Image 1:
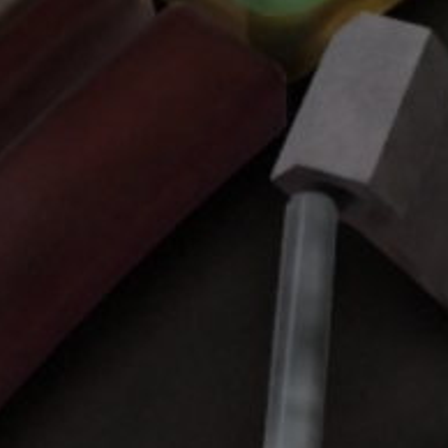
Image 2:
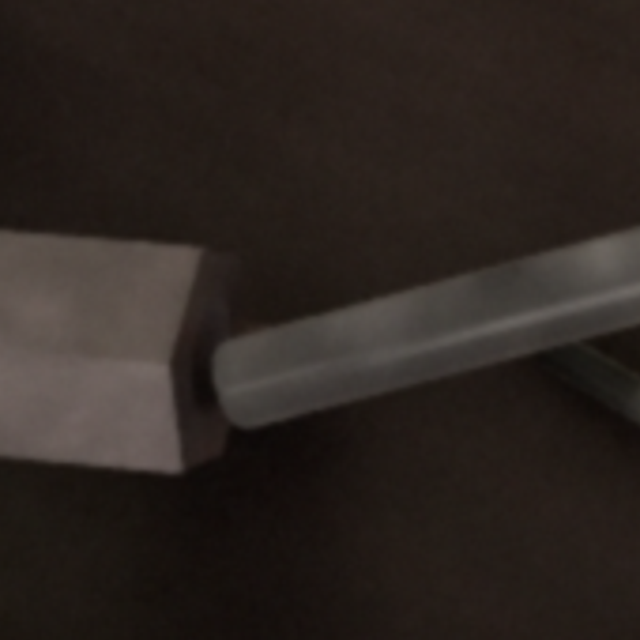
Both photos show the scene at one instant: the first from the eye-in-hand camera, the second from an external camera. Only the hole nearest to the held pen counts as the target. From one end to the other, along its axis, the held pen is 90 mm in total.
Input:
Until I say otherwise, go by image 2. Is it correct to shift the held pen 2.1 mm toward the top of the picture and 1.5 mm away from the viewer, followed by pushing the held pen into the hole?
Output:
Not yet. Swing the held pen's tail end 20° toward the bottom of the picture and 3° away from the viewer, pivoting on its leading end. Then make that move, and slide it straight in.

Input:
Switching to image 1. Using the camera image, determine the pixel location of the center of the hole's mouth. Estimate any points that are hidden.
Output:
(335, 198)

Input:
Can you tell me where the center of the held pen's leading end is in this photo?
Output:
(312, 203)

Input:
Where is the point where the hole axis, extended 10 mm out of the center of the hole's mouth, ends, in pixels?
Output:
(309, 265)

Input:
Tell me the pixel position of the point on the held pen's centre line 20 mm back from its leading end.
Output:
(301, 338)

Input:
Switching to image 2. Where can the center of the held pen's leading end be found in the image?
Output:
(226, 387)

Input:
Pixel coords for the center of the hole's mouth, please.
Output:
(212, 357)

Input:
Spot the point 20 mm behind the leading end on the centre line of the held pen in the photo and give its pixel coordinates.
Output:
(493, 315)

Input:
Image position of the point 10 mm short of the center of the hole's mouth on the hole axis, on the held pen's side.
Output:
(346, 369)

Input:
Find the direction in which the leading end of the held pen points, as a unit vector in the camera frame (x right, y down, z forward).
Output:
[-0.96, 0.26, 0.09]

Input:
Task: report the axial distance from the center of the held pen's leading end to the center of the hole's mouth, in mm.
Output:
1.8 mm

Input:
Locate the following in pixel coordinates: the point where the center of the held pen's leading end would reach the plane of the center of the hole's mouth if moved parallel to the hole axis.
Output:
(203, 385)

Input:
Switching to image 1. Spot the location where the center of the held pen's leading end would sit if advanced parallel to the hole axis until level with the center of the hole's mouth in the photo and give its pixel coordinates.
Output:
(316, 191)

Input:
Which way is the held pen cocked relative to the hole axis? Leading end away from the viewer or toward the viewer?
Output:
Away

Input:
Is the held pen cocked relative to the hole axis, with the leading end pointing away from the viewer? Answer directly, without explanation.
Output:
Yes
